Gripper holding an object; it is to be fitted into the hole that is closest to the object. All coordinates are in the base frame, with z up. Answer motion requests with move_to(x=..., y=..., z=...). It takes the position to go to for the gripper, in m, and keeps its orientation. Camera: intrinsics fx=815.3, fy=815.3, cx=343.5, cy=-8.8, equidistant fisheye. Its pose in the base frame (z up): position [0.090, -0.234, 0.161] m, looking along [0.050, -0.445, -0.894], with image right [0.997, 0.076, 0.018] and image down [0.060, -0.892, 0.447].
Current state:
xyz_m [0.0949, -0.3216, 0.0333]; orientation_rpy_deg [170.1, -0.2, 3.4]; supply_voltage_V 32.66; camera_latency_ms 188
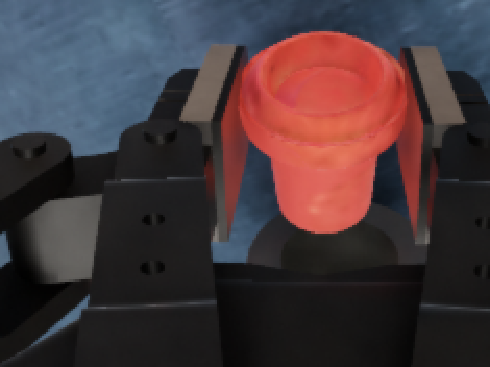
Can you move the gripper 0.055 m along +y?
move_to(x=0.0949, y=-0.2666, z=0.0333)
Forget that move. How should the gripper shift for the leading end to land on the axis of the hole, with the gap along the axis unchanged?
move_to(x=0.0980, y=-0.3214, z=0.0331)
